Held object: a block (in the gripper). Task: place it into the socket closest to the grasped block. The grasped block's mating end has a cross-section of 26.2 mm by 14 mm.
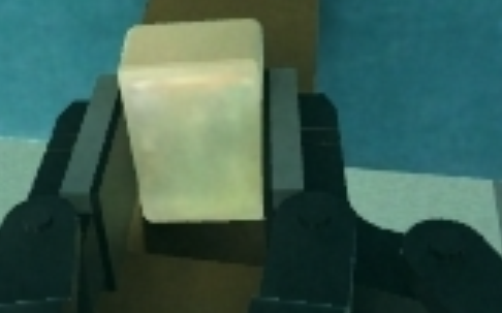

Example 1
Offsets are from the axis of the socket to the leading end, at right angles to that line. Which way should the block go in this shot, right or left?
It should go left.
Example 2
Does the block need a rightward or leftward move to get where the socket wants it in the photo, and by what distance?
Leftward, 1.6 mm
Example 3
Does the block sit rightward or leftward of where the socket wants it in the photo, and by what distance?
Rightward, 1.6 mm
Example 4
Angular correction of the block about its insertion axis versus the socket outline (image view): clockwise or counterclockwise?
clockwise
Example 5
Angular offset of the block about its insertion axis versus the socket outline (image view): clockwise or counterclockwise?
counterclockwise
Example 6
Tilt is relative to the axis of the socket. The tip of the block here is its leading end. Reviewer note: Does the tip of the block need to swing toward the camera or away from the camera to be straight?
The tip needs to swing 4° away from the camera.
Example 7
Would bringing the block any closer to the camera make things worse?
No
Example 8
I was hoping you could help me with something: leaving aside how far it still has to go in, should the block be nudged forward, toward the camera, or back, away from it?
forward
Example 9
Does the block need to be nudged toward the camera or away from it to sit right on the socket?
Toward it
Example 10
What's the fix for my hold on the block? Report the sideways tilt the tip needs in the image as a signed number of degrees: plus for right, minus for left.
-5°
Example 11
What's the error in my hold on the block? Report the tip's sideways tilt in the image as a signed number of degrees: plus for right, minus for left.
5°
